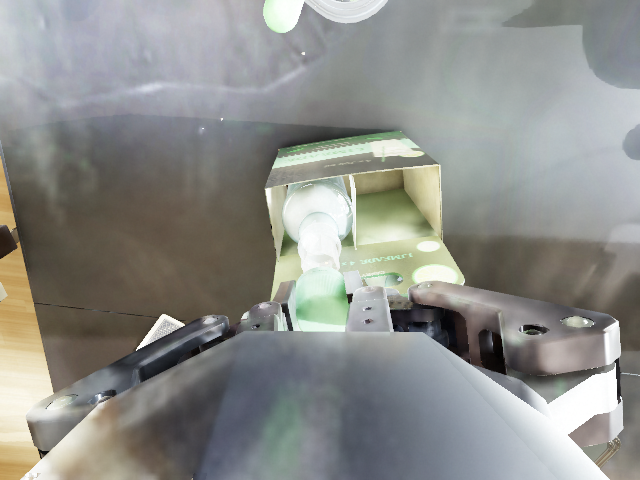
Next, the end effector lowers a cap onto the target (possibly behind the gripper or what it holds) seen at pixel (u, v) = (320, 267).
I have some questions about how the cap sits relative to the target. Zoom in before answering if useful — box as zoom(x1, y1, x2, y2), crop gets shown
zoom(260, 240, 370, 350)
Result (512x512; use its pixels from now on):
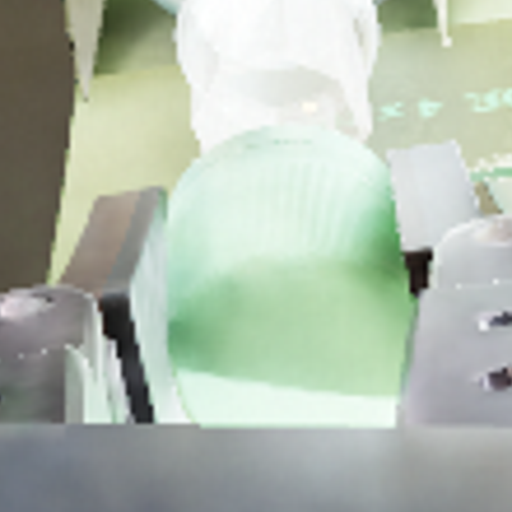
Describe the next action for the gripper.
It's lined up and straight, so push it straight on.
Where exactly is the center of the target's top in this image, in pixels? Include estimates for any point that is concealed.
(281, 126)
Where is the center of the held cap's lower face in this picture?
(285, 224)
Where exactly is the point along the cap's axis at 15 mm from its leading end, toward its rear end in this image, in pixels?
(293, 314)
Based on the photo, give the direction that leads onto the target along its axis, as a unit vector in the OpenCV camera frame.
[-0.03, -0.46, 0.89]
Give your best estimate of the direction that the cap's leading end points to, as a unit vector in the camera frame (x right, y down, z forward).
[-0.05, -0.46, 0.89]
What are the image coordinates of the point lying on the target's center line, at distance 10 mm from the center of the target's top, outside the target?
(283, 174)
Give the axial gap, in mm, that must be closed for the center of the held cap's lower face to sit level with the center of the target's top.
19.1 mm
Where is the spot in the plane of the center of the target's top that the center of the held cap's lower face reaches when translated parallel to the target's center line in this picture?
(280, 127)
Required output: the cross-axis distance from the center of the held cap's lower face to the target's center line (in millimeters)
0.2
